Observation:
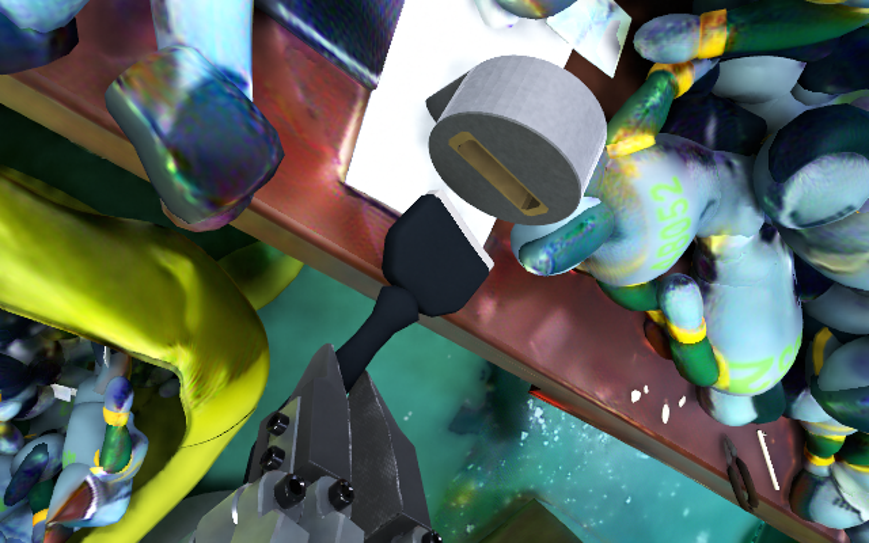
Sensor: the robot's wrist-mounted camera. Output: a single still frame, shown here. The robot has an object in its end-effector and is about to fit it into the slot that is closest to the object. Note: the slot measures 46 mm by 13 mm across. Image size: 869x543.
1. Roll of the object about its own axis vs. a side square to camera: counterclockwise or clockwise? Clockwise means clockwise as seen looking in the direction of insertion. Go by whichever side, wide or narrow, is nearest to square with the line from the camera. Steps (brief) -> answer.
Across its leading end, its midline runs from [435, 188] to [489, 264]
Square to the camera, that would run from [425, 194] to [502, 262]
So it's rolled about 28° clockwise
So: Clockwise

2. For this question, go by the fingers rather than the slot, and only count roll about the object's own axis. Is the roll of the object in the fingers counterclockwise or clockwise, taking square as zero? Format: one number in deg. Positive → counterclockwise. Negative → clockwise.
-1

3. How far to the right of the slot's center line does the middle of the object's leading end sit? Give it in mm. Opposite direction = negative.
-3.3

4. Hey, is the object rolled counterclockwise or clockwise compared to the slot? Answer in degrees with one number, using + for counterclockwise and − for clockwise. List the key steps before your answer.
Across its leading end, its midline runs from [435, 188] to [489, 264]
Matched to the slot, that would run from [431, 189] to [493, 264]
So it's rolled about 9° clockwise
So: -9

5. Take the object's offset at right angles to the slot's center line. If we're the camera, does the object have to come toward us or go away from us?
away from us

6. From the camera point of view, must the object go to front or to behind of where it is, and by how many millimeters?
To behind, 6.0 mm

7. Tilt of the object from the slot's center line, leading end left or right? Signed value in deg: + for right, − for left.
12

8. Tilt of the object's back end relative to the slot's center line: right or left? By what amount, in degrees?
Left, 12°

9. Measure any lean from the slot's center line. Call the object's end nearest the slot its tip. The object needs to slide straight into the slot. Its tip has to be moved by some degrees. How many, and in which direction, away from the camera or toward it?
2 degrees, toward the camera.
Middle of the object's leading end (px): [463, 228]
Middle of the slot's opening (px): [499, 177]
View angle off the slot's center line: 56°
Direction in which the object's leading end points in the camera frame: [0.62, -0.71, 0.33]
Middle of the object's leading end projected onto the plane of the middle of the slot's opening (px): [496, 167]
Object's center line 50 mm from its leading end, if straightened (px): [406, 336]
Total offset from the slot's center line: 6.8 mm
